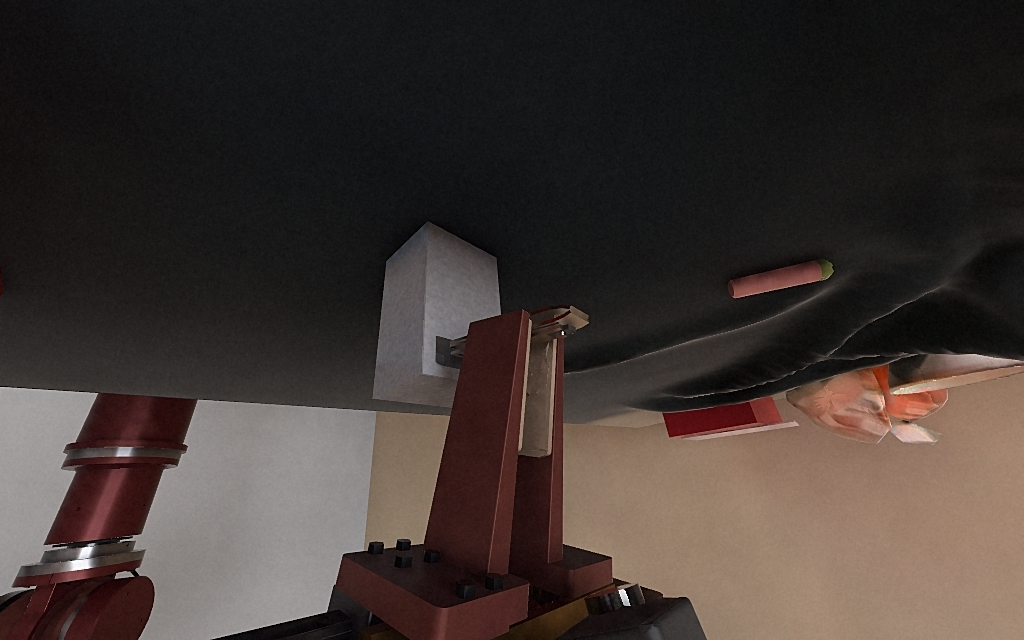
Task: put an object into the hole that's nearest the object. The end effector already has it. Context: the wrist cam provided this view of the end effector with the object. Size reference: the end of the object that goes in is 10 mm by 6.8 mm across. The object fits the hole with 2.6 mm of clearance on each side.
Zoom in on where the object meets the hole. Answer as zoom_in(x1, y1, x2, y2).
zoom_in(390, 310, 490, 410)
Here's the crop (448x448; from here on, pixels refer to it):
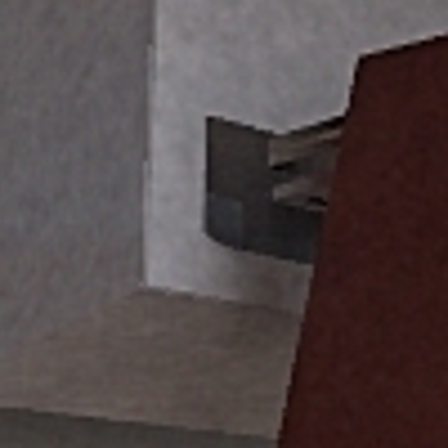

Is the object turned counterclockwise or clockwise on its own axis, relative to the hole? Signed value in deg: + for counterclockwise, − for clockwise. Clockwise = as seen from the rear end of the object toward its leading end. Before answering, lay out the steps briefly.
Across its leading end, its midline runs from (305, 213) to (308, 147)
Matched to the hole, that would run from (304, 212) to (309, 148)
So it's rolled about 2° counterclockwise
Answer: 2

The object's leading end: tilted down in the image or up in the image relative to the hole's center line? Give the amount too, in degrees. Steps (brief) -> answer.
Leading end at (307, 180)
10 mm back along its center line: (387, 159)
If it were straight, that would be at (379, 143)
The difference has a component of 17.7 px down in the image
At about 11.82 px/mm, that's 17.7 / 11.82 = 1.5 mm
Its rear end leans asin(1.5 / 10) = 9° that way, so its leading end points up in the image
Answer: up, 9°
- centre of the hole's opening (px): (275, 194)
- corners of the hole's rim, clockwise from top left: (205, 113), (340, 151), (343, 272), (202, 242)
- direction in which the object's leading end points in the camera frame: [-0.77, 0.23, 0.59]
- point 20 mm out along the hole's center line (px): (421, 119)
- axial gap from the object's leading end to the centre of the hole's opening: 4.5 mm
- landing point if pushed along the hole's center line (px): (276, 195)
